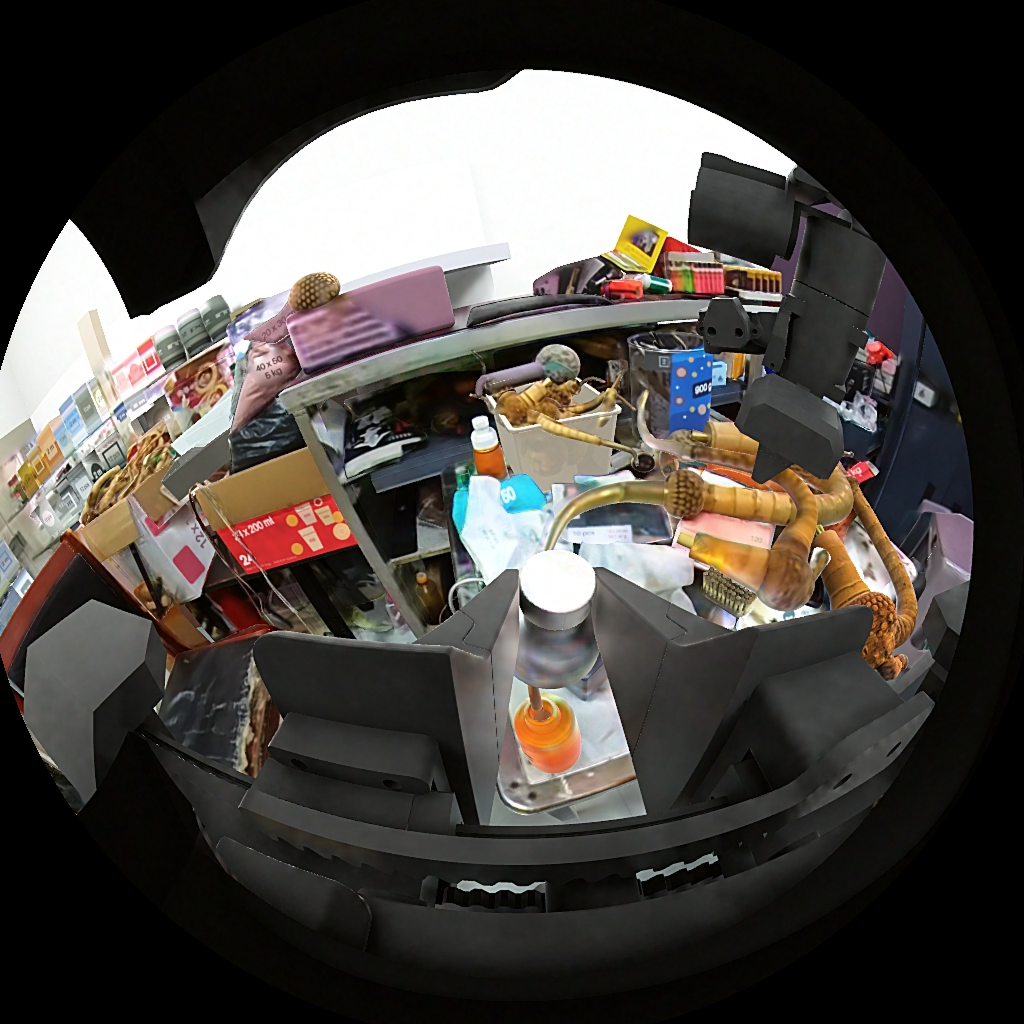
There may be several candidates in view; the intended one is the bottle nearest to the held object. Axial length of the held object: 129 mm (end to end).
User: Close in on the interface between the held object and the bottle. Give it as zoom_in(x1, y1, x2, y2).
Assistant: zoom_in(480, 660, 580, 760)
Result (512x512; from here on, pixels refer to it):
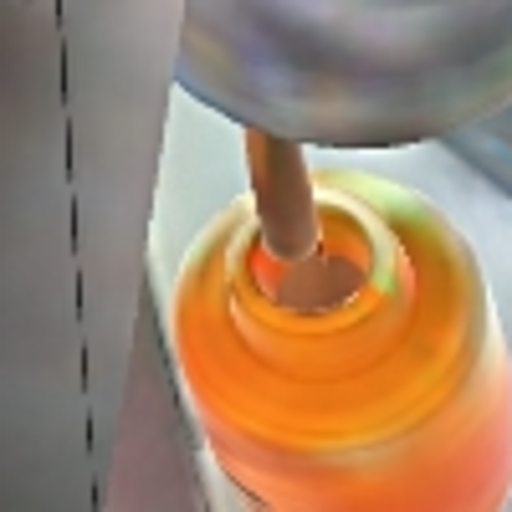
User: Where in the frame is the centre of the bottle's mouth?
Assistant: x=310, y=256
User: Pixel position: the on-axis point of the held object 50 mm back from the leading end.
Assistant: x=311, y=85
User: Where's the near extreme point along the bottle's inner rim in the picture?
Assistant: x=328, y=308
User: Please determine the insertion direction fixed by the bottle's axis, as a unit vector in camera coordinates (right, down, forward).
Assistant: [0.18, 0.78, 0.60]
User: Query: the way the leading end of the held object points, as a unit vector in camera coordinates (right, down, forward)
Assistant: [0.02, 0.73, 0.68]
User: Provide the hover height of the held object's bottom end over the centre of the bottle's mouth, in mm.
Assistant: 14.5 mm
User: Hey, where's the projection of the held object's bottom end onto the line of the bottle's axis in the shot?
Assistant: x=296, y=213
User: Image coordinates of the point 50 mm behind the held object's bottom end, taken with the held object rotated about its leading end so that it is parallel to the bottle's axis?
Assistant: x=224, y=44
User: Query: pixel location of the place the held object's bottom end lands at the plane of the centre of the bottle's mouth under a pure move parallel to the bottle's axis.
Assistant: x=305, y=278
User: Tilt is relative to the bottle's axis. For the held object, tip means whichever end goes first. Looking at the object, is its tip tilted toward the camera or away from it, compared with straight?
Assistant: away
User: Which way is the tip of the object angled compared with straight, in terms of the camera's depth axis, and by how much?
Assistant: Away from the camera, 8°
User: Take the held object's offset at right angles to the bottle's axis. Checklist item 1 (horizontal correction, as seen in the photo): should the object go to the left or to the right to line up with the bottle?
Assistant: Right
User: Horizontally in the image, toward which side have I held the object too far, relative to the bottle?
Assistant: The left.
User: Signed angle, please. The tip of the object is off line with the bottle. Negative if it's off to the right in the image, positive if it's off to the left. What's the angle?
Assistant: 7°
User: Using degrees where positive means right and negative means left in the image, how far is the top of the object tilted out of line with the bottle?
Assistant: 7°
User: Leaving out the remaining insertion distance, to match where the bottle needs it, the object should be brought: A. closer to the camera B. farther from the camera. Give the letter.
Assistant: B
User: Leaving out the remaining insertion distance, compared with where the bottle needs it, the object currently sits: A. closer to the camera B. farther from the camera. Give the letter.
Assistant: A
